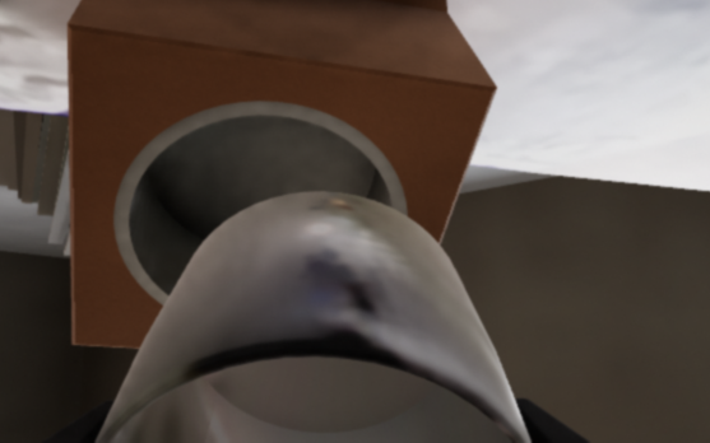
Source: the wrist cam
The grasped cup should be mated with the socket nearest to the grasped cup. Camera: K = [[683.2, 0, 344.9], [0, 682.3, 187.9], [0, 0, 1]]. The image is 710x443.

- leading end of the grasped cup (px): (323, 318)
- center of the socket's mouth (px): (266, 231)
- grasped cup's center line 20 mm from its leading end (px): (321, 384)
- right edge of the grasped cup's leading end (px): (466, 313)
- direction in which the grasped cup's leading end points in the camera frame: [-0.02, -0.41, 0.91]
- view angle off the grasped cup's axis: 35°
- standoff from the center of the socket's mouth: 40 mm
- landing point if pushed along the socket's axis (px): (309, 203)
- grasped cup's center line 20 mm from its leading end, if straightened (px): (332, 398)

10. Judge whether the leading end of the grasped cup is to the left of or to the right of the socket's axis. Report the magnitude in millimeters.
11 mm right

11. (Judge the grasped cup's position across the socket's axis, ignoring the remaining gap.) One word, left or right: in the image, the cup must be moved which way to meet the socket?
left

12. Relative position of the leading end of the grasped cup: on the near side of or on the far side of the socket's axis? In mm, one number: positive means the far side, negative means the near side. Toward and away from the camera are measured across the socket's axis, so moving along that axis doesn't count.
-8

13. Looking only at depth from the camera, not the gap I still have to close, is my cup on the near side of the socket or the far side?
It's on the near side.

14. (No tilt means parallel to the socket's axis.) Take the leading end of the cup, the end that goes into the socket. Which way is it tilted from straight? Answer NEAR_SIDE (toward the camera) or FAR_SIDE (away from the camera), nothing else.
FAR_SIDE
